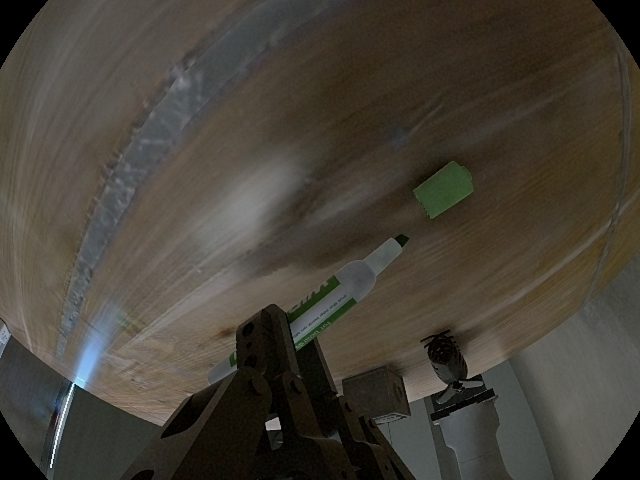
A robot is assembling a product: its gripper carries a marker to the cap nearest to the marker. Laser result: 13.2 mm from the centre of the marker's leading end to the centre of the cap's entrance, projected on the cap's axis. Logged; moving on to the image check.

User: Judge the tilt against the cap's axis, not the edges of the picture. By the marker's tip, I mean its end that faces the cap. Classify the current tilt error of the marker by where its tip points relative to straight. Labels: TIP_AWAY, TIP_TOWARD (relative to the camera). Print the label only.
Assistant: TIP_AWAY
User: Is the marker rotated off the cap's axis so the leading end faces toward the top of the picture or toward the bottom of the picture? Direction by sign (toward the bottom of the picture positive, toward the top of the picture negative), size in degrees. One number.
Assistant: -7.5
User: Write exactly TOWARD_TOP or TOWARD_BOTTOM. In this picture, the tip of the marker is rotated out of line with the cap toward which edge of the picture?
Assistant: TOWARD_TOP
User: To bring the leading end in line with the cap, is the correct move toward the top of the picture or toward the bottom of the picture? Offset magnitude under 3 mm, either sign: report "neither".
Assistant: up
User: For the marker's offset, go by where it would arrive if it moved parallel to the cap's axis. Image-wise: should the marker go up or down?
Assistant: Up
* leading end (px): [408, 235]
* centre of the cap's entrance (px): [422, 205]
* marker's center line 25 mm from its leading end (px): [366, 272]
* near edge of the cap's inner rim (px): [422, 204]
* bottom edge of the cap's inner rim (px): [430, 217]
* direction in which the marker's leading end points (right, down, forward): [0.77, -0.64, 0.00]
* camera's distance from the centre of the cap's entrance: 11.8 cm
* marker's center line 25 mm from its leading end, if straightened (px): [363, 265]
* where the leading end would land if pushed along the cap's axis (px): [432, 219]
